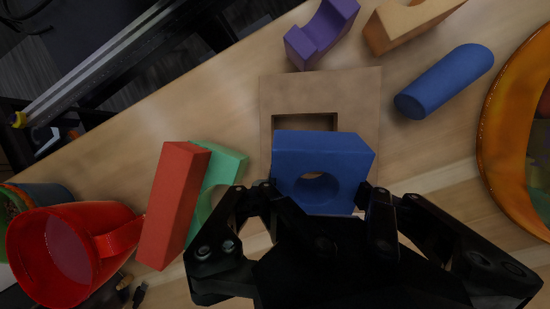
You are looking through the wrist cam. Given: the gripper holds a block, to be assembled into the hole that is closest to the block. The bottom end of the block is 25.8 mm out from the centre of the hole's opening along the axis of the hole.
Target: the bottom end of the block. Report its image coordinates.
[309, 164]
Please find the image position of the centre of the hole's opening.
[303, 146]
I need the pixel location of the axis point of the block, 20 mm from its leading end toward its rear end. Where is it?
[312, 176]
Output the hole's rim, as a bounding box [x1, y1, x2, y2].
[270, 111, 337, 179]
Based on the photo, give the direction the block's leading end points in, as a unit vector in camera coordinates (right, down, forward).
[0.04, -0.52, 0.85]
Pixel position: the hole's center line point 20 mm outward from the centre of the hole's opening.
[303, 147]
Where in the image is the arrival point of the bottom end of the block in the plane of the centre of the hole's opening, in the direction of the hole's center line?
[308, 160]
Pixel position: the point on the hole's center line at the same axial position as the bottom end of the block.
[303, 147]
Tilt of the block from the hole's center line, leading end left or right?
Left
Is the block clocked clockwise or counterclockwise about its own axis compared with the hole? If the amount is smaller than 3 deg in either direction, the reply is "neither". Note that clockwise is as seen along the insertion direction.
Clockwise
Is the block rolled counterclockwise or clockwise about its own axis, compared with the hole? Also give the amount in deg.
5 deg clockwise
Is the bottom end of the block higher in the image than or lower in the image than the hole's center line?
Lower
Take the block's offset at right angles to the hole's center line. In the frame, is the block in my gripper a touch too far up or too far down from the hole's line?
down
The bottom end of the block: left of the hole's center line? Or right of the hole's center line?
Right
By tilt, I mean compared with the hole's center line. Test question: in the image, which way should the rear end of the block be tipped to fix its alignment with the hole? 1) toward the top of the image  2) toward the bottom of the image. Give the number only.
1
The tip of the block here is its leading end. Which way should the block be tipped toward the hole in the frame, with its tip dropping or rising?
dropping
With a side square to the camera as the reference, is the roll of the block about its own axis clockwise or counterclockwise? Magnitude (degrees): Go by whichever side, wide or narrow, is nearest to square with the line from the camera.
18 deg clockwise
